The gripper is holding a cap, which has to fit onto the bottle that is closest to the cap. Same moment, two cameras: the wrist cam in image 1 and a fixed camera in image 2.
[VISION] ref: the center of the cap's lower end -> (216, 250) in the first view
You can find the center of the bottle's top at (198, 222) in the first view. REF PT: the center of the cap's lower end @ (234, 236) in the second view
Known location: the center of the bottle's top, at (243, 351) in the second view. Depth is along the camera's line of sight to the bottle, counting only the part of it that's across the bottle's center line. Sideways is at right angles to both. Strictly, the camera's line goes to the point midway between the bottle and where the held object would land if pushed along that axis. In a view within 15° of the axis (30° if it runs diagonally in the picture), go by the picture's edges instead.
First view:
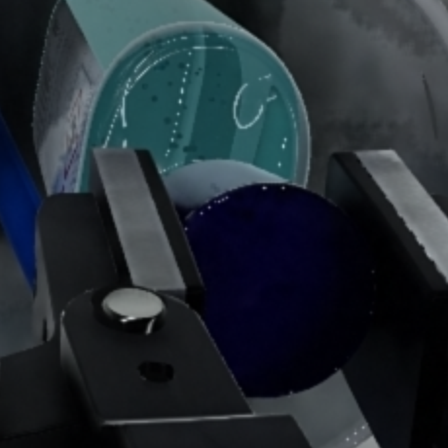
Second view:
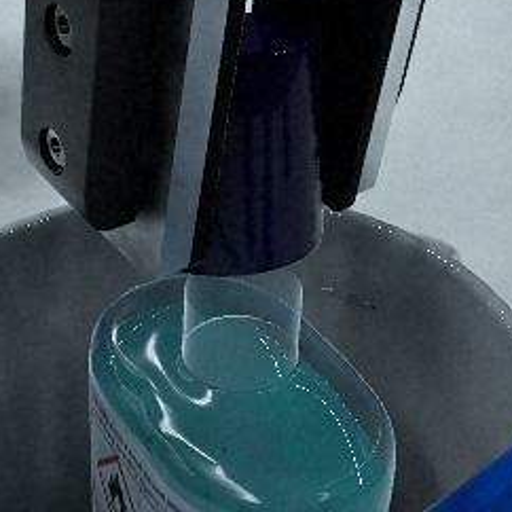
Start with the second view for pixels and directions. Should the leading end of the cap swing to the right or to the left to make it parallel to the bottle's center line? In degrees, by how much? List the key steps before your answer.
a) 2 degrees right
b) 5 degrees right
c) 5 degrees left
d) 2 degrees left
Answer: Leading end at (234, 236)
10 mm back along its center line: (230, 161)
If it were straight, that would be at (237, 165)
The difference has a component of 7.5 px to the left
At about 8.23 px/mm, that's 7.5 / 8.23 = 0.9 mm
Its tail end leans asin(0.9 / 10) = 5° that way, so its leading end points to the right
=> c
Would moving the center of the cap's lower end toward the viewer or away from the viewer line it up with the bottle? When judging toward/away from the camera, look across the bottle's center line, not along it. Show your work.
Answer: The second view: leading end at (234, 236), bottle at (243, 351)
The first view: leading end at (216, 250), bottle at (198, 222)
Let g be the gap along the axis, d the offset away from the second view's camera, and s the offset to the right in the second view
s ≈ -1.9 mm
In the second view it looks 13.9 mm out along the axis: 0.78 g + 0.62 d + 0.01 s = 13.9
In the first view it looks 0.2 mm across the axis (right is positive): 0.95 d + 0.3 s = 0.2
Solving: g = 17.2 mm, d = 0.8 mm
=> toward
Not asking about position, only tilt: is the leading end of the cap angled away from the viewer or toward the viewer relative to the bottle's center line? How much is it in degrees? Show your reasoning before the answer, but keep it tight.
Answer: If it were straight, the cap would be seen about 58° from end-on
It's seen about 65° from end-on
Its tail end leans 65 - 58 = 7° away from the viewer, so its leading end points toward the viewer
=> 7 degrees toward
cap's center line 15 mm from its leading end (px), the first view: (243, 273)
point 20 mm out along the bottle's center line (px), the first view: (227, 272)
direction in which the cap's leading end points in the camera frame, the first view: [0.00, -0.14, 0.99]
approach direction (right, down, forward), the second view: [-0.06, 0.91, 0.40]
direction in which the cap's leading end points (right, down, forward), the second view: [0.03, 0.96, 0.29]
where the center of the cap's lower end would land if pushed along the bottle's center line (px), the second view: (229, 346)
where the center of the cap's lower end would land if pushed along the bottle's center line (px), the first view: (192, 209)
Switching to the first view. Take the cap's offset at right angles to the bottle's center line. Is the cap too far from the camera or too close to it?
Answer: Too close to the camera, by 2.0 mm.
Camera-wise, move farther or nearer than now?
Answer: Farther
